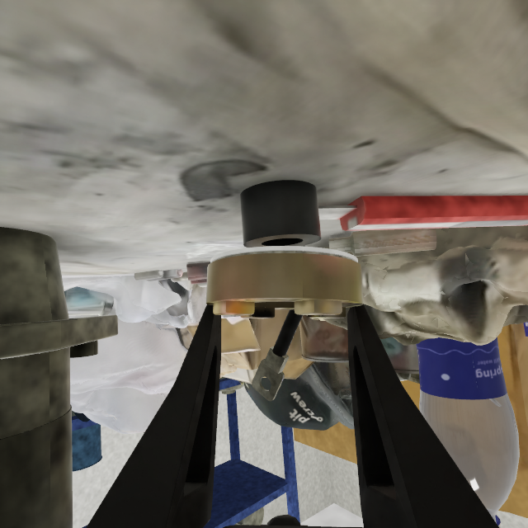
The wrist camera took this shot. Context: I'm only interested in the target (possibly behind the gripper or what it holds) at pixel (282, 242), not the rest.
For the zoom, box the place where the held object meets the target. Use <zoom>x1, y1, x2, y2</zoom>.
<zoom>120, 230, 380, 490</zoom>
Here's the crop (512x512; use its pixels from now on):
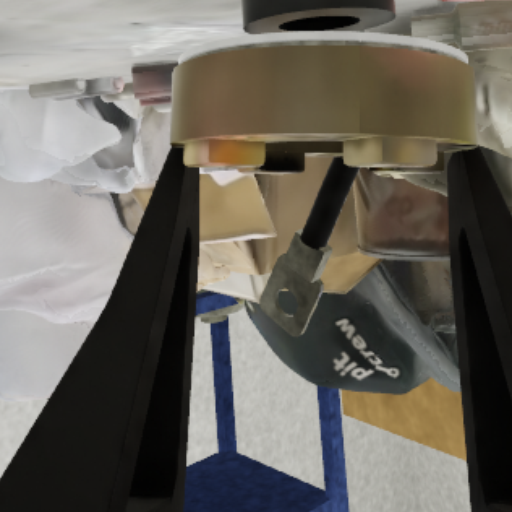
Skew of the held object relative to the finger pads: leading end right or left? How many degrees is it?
Right, 1°
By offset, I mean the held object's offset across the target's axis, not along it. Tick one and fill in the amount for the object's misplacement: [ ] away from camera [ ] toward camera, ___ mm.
Away from camera, 9.7 mm
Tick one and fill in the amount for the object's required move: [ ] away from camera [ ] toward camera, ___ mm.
Toward camera, 9.7 mm
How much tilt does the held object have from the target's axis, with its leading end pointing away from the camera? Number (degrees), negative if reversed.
5
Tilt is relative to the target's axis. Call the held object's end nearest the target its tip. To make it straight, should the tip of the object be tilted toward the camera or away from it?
The tip should be tilted 5° toward the camera.
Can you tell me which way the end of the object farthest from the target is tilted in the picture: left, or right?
Left
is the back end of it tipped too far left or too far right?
left
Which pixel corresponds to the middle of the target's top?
[319, 24]
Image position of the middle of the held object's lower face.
[321, 65]
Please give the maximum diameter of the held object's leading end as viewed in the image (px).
289 px
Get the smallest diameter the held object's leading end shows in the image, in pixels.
57 px
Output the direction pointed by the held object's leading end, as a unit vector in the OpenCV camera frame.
[0.01, -0.98, 0.19]
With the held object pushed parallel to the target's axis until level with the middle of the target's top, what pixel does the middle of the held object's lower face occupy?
[319, 33]
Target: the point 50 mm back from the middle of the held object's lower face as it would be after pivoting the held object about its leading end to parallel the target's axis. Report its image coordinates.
[345, 348]
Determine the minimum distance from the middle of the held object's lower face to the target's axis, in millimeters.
9.7 mm
